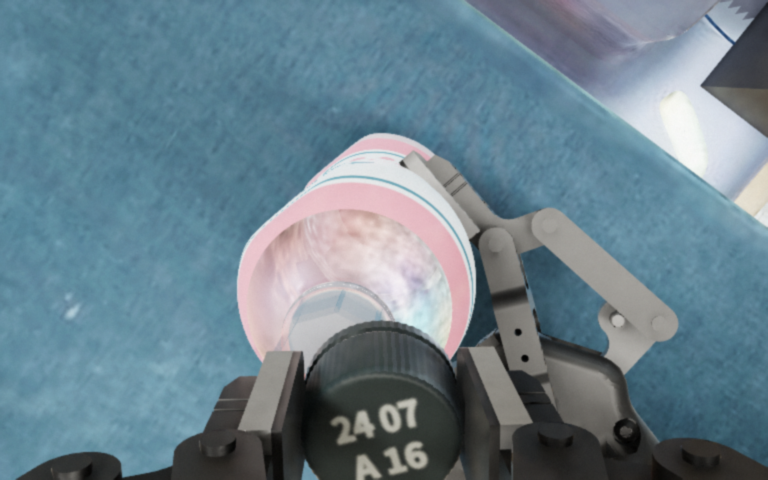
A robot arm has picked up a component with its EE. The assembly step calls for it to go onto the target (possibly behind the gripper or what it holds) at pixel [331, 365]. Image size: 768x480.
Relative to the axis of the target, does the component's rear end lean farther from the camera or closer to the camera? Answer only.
Farther

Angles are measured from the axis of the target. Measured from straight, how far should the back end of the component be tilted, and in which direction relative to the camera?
7°, toward the camera

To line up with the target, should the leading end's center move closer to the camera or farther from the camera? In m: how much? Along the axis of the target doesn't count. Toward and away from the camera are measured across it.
Closer, 0.0005 m

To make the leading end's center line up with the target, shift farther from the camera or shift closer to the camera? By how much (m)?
Closer, 0.0005 m

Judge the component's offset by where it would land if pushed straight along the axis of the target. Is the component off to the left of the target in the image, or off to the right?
It's off to the right.
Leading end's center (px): (380, 387)
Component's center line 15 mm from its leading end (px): (382, 430)
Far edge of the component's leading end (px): (364, 450)
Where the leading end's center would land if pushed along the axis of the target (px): (381, 379)
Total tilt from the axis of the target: 10°
